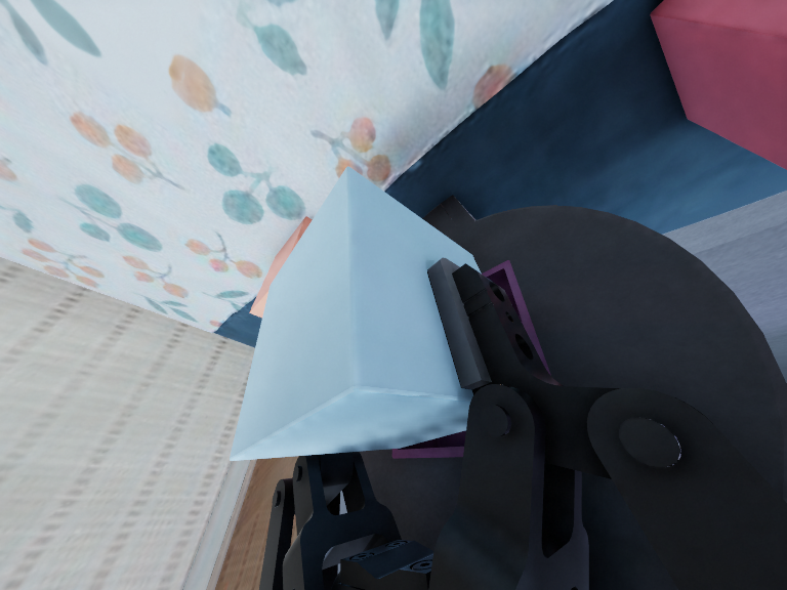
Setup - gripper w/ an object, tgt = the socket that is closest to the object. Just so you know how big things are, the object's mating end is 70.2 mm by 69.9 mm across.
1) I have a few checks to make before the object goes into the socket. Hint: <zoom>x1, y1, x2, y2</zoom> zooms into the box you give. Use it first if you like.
<zoom>210, 150, 640, 580</zoom>
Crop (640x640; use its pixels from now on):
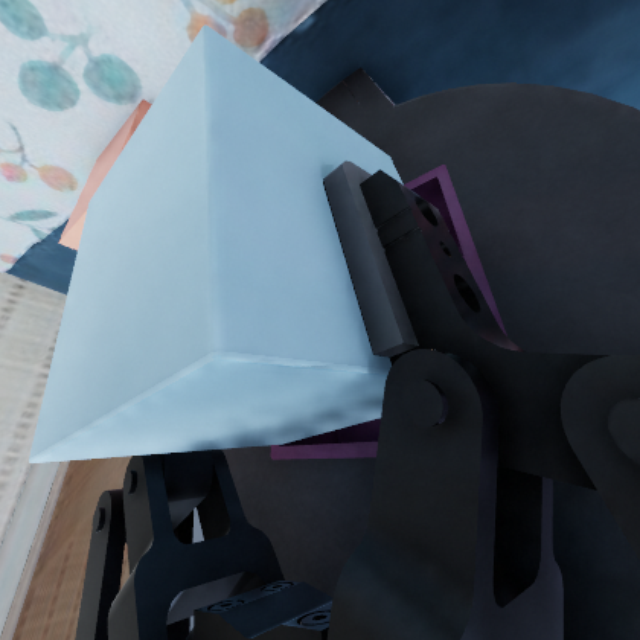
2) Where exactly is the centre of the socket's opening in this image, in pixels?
(358, 310)
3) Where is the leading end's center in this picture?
(338, 298)
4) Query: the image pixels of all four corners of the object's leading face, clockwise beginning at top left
(259, 255), (392, 155), (502, 385), (282, 444)
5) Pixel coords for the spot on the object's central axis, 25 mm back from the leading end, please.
(280, 281)
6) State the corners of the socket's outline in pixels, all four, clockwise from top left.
(283, 254), (438, 175), (522, 433), (278, 446)
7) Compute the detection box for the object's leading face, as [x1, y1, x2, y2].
[259, 155, 502, 444]
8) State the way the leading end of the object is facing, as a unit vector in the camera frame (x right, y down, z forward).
[0.76, 0.31, 0.57]
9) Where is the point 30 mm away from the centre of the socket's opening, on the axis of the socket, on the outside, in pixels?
(297, 280)
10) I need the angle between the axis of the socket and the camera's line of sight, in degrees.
40
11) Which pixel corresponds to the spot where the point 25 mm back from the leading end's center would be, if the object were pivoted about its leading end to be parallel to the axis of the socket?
(282, 270)
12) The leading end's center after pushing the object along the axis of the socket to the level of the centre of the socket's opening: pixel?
(359, 309)
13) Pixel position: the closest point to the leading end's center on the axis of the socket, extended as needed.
(336, 299)
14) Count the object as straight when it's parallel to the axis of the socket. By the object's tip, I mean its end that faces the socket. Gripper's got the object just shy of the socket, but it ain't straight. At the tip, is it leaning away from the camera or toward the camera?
Away
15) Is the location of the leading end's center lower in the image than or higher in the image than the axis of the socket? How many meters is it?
0.0007 m higher
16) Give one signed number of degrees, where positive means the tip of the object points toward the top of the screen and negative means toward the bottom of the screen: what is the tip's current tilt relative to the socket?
7
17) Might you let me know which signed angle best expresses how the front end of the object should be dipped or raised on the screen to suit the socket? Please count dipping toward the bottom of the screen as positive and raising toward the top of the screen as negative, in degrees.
+7°
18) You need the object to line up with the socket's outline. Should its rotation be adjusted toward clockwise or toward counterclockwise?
It should be adjusted toward clockwise.
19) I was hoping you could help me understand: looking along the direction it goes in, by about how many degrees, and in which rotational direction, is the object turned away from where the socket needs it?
7° counterclockwise
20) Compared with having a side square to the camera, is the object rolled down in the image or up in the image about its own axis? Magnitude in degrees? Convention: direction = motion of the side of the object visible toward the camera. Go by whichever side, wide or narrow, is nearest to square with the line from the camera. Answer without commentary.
36° up
